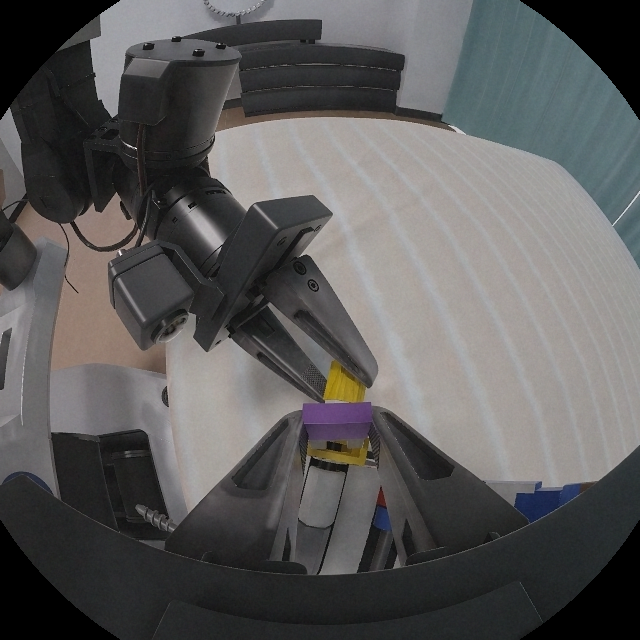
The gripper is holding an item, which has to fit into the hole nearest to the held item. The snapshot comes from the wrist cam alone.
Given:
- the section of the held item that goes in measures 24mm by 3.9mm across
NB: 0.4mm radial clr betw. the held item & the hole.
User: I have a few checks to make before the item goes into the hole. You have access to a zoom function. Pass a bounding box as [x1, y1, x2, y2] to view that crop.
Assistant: [270, 390, 390, 510]
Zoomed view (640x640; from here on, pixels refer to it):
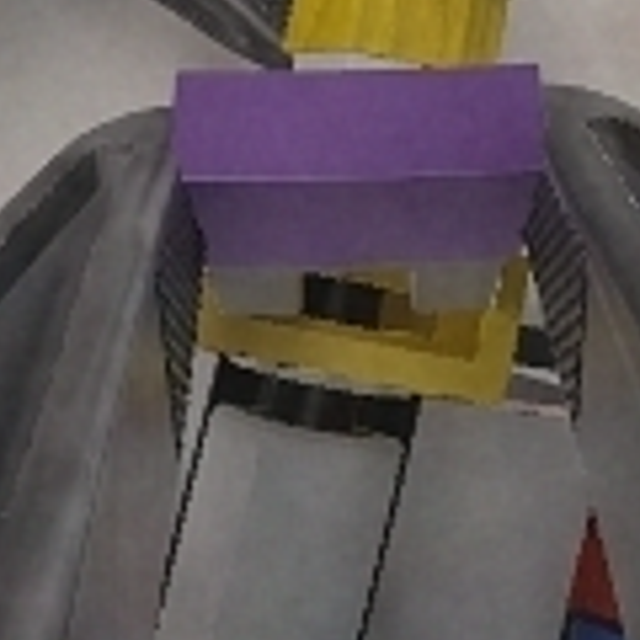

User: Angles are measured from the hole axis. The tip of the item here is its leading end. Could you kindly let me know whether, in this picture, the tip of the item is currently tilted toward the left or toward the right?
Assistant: The tip is tilted toward the right.

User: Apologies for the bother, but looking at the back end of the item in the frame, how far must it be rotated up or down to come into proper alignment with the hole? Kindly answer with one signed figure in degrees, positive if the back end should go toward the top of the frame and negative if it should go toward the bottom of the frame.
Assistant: -18°

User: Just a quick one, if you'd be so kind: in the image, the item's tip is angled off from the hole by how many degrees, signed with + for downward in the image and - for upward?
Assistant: +18°

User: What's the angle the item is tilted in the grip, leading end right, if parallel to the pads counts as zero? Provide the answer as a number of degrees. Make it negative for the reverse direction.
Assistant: 0

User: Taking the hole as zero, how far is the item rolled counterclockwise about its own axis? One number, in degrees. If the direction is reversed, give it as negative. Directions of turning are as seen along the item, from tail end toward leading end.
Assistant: 12

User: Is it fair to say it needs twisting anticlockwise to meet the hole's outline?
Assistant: No

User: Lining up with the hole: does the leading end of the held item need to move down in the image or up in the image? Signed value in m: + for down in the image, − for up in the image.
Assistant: 0.000
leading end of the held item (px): (355, 303)
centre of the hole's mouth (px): (353, 303)
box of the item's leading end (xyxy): [230, 285, 480, 318]
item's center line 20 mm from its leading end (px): (356, 235)
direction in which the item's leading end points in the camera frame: [0.05, 0.69, 0.72]
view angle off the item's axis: 16 degrees
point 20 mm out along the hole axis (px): (379, 311)
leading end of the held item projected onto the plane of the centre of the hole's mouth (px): (351, 302)
